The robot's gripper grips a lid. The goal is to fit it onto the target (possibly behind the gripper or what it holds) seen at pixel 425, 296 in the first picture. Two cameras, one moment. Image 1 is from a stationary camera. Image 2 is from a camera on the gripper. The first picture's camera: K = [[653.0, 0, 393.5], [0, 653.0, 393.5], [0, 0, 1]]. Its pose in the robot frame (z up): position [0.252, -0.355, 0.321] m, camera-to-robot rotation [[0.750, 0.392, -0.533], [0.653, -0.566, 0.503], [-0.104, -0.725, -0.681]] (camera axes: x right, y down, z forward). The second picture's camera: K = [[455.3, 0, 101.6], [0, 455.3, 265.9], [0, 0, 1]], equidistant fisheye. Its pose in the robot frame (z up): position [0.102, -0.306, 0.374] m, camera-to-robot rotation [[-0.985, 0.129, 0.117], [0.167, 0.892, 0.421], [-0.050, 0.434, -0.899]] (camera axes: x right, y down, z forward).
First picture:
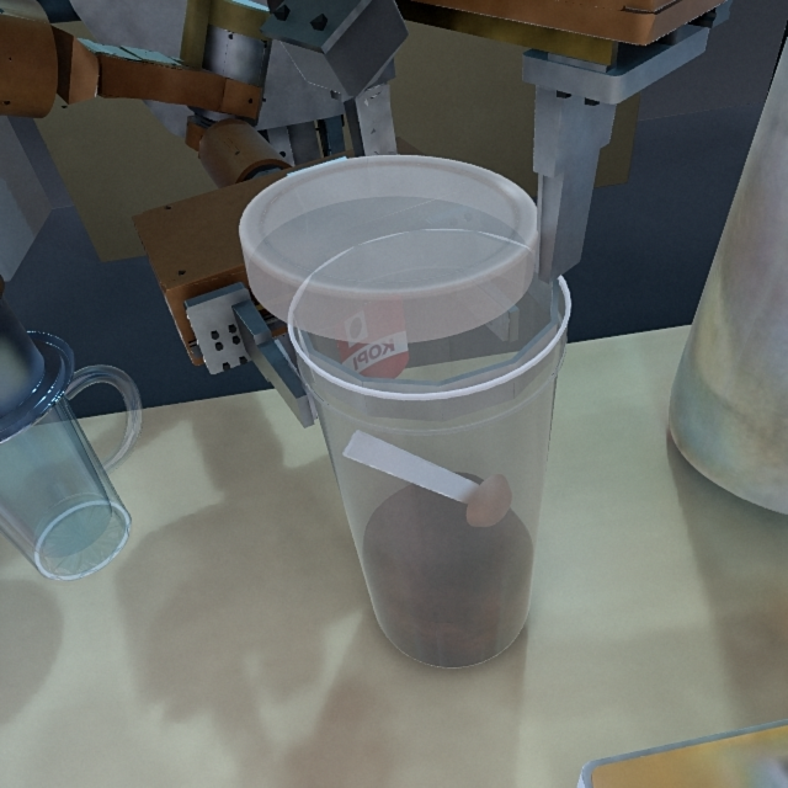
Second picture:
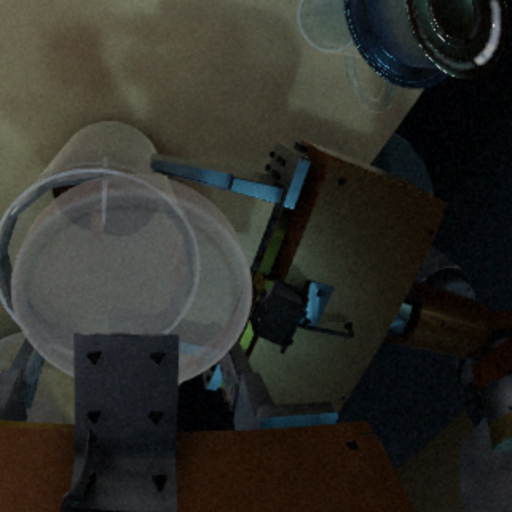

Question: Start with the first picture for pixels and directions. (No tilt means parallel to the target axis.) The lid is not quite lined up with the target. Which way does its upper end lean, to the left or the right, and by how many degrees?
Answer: To the right, 4.8°

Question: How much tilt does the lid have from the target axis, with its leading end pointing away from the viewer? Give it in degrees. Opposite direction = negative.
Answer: -1.4

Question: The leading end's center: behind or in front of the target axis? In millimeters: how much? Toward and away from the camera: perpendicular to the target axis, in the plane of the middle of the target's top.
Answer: behind, 13 mm

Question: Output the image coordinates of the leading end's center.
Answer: [390, 258]

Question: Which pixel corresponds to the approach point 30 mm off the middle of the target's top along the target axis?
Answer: [418, 215]

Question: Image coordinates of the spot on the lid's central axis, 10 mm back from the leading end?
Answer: [389, 231]

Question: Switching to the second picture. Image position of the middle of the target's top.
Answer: [94, 274]

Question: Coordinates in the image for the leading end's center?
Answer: [131, 282]

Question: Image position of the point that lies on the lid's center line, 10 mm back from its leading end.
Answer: [131, 295]

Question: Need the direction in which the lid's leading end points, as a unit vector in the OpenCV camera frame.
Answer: [0.08, -0.51, 0.86]

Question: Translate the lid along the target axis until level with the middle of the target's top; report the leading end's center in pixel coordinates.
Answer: [131, 273]

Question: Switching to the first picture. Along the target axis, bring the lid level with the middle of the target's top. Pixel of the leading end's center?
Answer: [393, 278]
